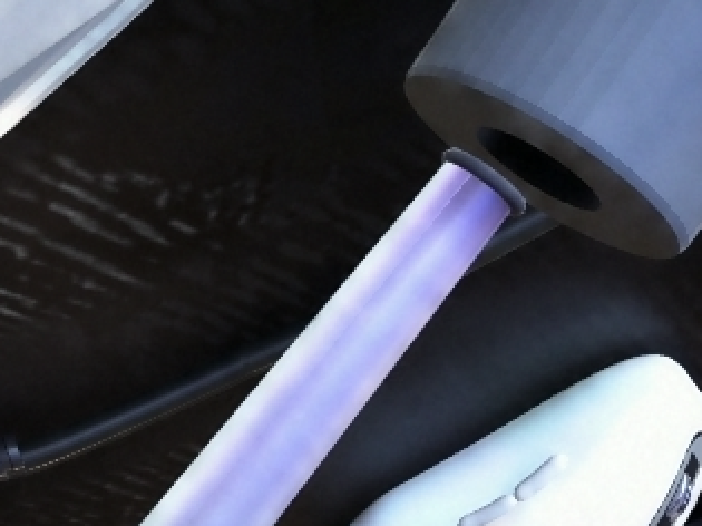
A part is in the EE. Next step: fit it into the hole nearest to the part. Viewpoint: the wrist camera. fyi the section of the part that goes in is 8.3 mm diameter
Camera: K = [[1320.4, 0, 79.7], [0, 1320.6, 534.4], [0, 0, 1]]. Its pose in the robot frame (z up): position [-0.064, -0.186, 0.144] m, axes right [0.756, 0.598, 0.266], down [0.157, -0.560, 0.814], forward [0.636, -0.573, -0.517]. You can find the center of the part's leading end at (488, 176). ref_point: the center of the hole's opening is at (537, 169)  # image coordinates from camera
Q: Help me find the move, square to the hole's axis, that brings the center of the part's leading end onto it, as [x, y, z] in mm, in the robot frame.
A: [8.4, -3.1, -3.1]
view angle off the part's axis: 80 degrees
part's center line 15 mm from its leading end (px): (332, 369)
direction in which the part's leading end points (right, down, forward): [0.60, -0.77, -0.20]
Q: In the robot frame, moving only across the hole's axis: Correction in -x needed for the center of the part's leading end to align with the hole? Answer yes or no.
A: no
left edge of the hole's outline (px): (475, 129)
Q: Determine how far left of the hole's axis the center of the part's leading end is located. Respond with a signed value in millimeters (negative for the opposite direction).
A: 2
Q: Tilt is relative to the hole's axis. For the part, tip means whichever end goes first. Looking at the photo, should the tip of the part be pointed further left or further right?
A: It should be pointed further left.
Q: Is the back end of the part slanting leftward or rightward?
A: It slants leftward.
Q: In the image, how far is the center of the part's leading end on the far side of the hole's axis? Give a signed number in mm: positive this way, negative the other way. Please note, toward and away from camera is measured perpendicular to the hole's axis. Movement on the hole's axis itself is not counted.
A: -9
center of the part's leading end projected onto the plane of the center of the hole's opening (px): (527, 120)
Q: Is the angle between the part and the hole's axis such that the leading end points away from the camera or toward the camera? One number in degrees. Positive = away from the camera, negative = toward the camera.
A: -1
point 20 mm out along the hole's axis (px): (363, 413)
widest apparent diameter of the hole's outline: 148 px
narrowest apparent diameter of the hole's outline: 35 px
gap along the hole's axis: 4 mm
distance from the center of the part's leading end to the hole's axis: 9 mm
